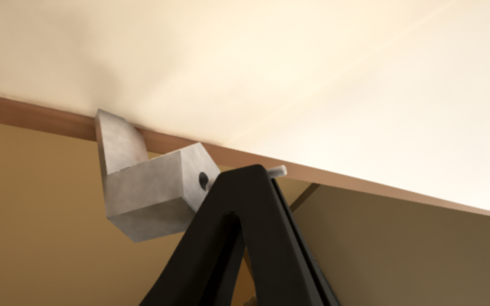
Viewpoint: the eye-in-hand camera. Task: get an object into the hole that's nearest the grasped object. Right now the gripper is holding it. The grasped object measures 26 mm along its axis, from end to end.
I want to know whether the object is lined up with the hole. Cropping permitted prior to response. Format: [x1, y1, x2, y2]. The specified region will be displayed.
[170, 110, 320, 260]
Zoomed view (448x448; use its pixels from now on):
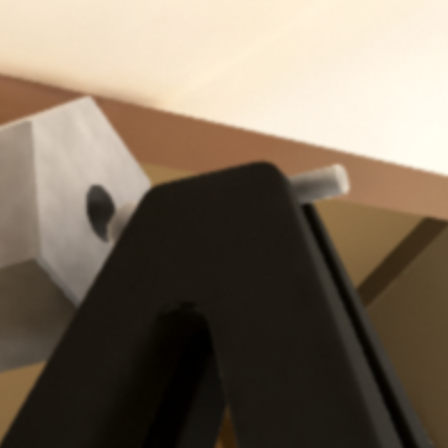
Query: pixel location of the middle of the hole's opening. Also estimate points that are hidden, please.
[102, 213]
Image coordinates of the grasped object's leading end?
[116, 234]
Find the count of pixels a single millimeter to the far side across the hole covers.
4.4
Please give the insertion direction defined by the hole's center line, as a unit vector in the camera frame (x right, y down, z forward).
[-0.90, 0.28, 0.34]
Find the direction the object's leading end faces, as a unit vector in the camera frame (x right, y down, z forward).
[-0.86, 0.24, 0.44]
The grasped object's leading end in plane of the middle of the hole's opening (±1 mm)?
No
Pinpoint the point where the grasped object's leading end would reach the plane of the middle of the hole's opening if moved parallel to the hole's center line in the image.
[90, 241]
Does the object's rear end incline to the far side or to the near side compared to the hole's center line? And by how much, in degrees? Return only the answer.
6° to the near side
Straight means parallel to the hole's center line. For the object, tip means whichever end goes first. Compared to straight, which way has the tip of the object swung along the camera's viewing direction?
Away from the camera
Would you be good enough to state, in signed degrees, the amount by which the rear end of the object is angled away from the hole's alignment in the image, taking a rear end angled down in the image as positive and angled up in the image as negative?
+2°
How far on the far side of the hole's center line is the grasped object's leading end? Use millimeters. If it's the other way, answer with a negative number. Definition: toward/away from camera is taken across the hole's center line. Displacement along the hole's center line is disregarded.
-4.2
